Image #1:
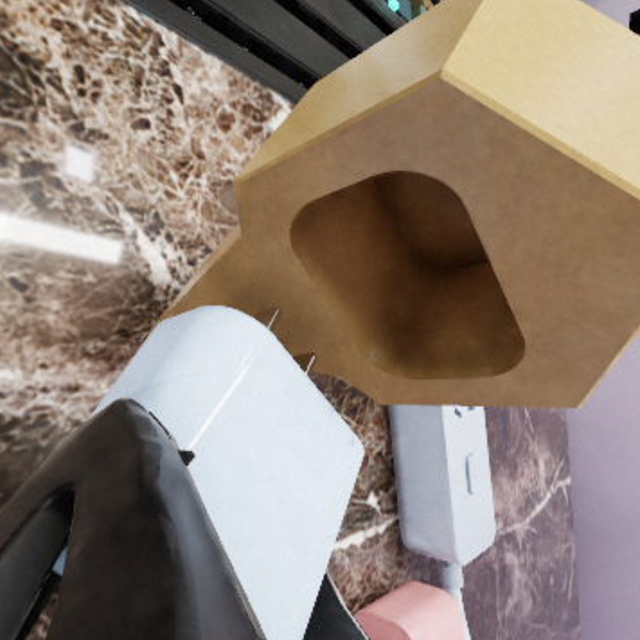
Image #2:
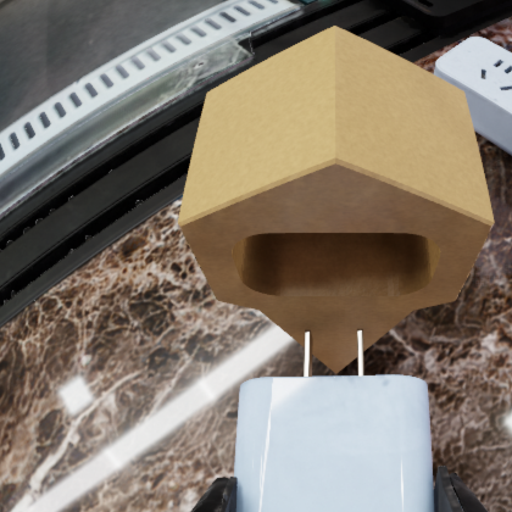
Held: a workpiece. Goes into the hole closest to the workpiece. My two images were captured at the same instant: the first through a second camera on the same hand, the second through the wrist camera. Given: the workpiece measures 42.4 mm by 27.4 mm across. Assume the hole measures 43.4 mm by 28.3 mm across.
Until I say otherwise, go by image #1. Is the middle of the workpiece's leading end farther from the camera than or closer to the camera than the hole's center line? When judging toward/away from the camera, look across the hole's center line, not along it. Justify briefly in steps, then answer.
Image #1: leading end at (287,334), hole at (401,294)
Image #2: leading end at (334,333), hole at (336,268)
Let g be the gap along the axis, d the offset away from image #1's camera, and s the offset to the right in image #1
s ≈ -14.5 mm
In image #1 it looks 14.1 mm out along the axis: 0.7 g + 0.71 d + 0.08 s = 14.1
In image #2 it looks -0.4 mm across the axis (right is positive): 0.69 d + 0.72 s = -0.4
Solving: g = 7.0 mm, d = 14.6 mm
=> farther
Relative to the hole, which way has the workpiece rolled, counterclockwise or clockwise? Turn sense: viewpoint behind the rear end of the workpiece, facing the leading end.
counterclockwise
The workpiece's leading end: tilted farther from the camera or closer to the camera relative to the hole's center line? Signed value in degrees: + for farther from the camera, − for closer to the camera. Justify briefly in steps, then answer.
If it were straight, the workpiece would be seen about 54° from end-on
It's seen about 51° from end-on
Its rear end leans 54 - 51 = 3° closer to the camera, so its leading end points farther from the camera
=> 3
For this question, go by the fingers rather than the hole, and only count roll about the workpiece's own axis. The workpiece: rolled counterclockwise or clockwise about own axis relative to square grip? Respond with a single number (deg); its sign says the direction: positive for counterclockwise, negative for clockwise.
4
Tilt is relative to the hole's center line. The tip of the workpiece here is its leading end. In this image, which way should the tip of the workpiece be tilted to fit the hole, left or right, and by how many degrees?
Right, 3 degrees
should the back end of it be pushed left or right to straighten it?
left
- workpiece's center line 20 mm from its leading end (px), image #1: (247,413)
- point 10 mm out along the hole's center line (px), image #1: (382,335)
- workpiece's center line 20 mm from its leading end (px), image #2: (334,411)
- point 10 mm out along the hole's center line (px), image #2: (336,311)
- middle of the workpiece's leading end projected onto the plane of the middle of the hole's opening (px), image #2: (334,307)
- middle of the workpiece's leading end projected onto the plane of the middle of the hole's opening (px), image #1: (301,310)
